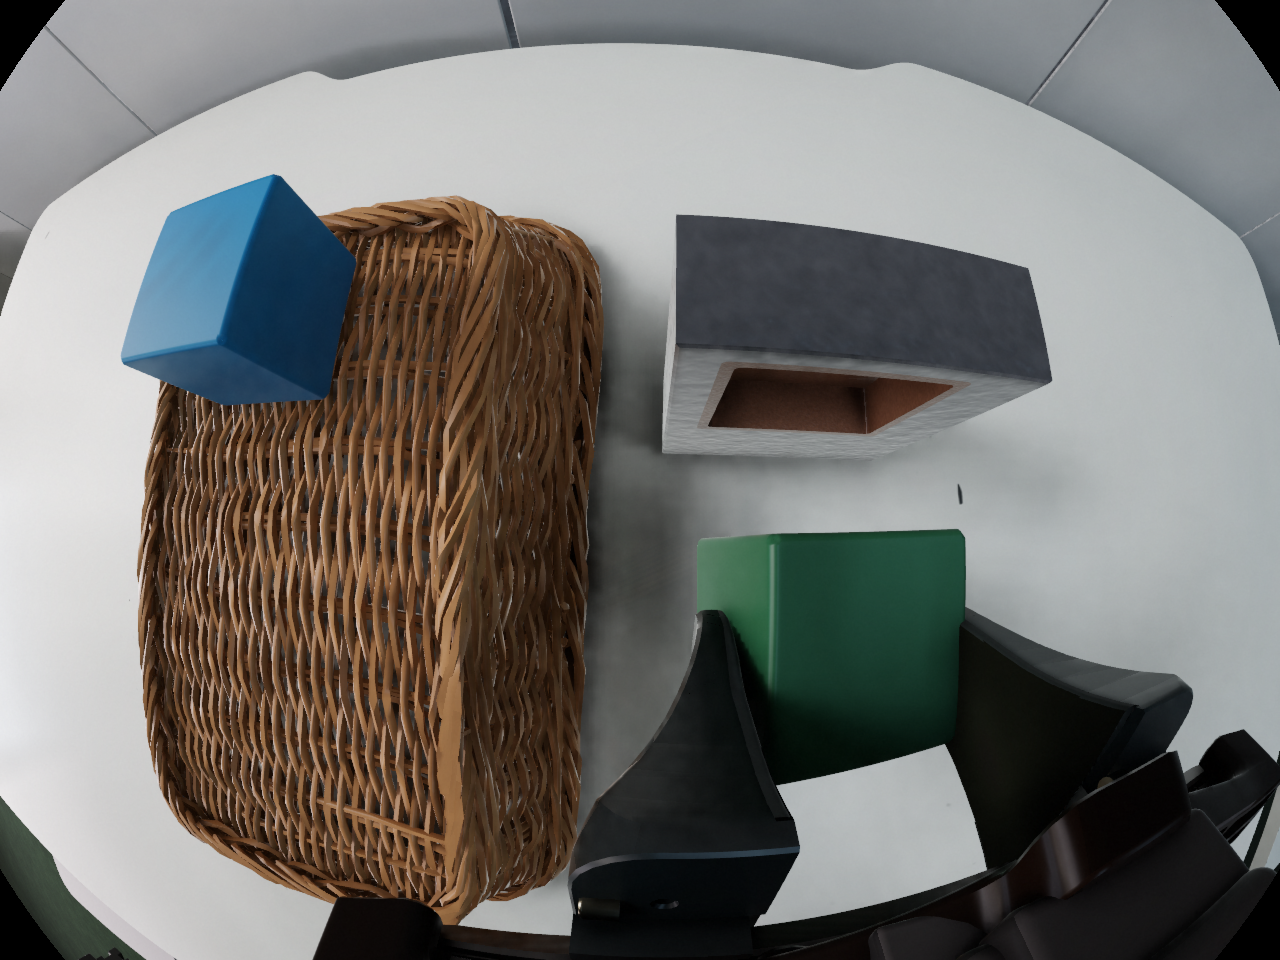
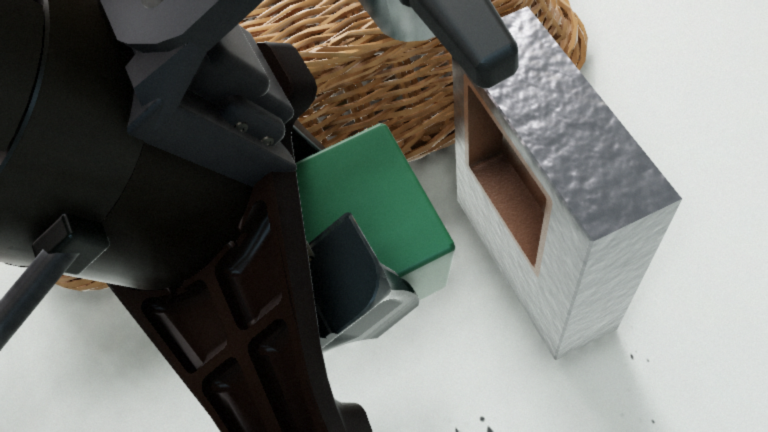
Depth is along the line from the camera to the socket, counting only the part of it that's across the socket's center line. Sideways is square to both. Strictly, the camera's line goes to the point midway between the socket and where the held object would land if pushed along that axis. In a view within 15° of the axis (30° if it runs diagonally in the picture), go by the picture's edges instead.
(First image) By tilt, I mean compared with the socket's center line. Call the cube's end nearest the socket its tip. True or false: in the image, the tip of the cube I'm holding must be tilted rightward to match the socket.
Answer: True
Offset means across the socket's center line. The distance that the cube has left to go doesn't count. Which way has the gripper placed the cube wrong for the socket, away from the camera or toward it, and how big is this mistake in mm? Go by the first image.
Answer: Toward the camera, 5.2 mm.
